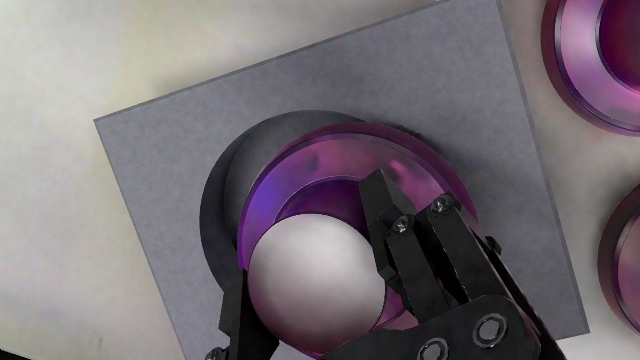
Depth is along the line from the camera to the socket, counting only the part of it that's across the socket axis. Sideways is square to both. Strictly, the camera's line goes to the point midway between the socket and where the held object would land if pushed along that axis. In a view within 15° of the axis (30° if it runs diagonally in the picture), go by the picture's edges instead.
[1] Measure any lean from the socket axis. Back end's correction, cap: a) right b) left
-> a
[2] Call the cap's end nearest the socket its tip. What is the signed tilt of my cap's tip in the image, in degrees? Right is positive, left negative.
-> 8.9°
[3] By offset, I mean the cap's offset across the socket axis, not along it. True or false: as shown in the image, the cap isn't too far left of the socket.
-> True
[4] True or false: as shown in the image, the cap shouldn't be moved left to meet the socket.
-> False
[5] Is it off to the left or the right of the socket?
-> right
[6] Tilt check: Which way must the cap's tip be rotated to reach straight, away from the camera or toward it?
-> The tip must be rotated 3.0° toward the camera.
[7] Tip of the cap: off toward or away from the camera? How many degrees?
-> Away, 3.0°
